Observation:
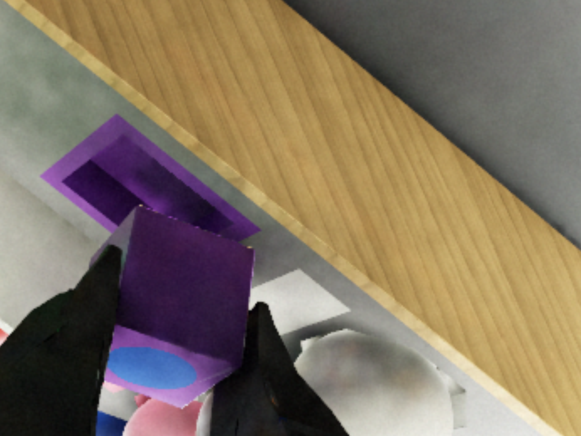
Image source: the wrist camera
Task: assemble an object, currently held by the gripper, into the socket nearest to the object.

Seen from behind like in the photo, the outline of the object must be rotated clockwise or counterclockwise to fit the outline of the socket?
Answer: clockwise
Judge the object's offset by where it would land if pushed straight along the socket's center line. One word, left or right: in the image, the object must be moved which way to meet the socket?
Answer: left
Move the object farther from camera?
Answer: Yes
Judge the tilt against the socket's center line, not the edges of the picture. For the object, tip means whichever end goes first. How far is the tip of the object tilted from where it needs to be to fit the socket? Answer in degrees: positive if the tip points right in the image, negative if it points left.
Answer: -16°
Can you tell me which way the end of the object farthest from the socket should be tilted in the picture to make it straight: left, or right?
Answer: Left
